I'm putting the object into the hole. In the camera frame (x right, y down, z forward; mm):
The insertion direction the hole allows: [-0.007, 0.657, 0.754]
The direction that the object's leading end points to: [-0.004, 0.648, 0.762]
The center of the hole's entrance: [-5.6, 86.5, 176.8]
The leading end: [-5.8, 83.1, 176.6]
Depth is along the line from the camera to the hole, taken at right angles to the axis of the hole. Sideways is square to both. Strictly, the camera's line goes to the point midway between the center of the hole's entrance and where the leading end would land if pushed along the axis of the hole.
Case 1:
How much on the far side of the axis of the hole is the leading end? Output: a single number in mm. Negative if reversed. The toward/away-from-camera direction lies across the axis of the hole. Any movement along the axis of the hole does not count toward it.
2.5

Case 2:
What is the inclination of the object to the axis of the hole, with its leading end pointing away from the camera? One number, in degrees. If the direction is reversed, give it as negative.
0.7

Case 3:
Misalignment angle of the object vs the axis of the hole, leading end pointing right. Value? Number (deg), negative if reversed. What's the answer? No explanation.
0.2

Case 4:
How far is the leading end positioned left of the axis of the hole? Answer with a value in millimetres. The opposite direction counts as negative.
0.0
